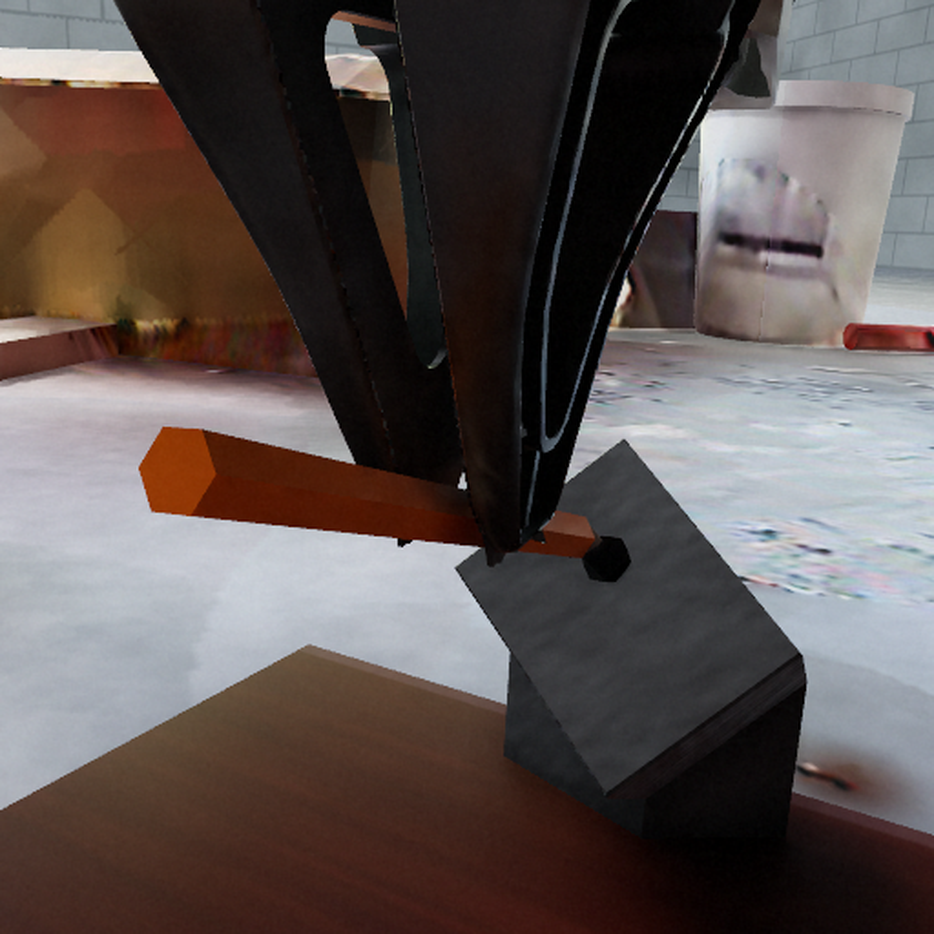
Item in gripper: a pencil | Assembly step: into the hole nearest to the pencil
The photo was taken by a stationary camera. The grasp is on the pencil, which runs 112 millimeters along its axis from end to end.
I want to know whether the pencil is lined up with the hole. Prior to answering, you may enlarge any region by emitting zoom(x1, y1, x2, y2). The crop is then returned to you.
zoom(510, 440, 700, 630)
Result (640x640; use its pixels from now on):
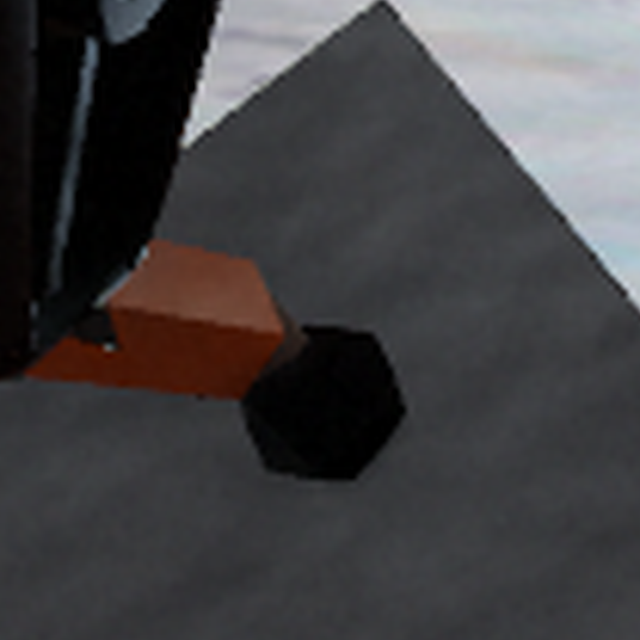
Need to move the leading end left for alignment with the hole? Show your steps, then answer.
Leading end at [312, 343], hole at [320, 402]
Gap along the axis ≈ 15.1 mm
Pushed straight in, it lands at [365, 406]
Its miss has a component of 44.9 px right
Scale that way ≈ 17.25 px/mm
Offset = 44.9 / 17.25 = 2.6 mm
Answer: yes
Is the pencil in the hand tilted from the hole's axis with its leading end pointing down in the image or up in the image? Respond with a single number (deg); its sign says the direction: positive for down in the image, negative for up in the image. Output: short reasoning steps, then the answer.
Leading end at [312, 343]
20 mm back along its center line: [189, 323]
If it were straight, that would be at [227, 243]
The difference has a component of 73.3 px down in the image
At about 20.11 px/mm, that's 73.3 / 20.11 = 3.6 mm
Its back end leans asin(3.6 / 20) = 10° that way, so its leading end points up in the image
Answer: -10
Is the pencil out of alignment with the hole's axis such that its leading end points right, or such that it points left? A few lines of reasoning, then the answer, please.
Leading end at [312, 343]
20 mm back along its center line: [189, 323]
If it were straight, that would be at [227, 243]
The difference has a component of 43.1 px left
At about 20.47 px/mm, that's 43.1 / 20.47 = 2.1 mm
Its back end leans asin(2.1 / 20) = 6° that way, so its leading end points right
Answer: right
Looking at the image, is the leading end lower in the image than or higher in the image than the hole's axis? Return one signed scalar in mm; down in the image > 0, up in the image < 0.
0.5
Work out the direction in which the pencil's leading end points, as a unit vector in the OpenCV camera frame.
[0.42, 0.12, 0.90]
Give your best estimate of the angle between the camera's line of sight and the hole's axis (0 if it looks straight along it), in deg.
17
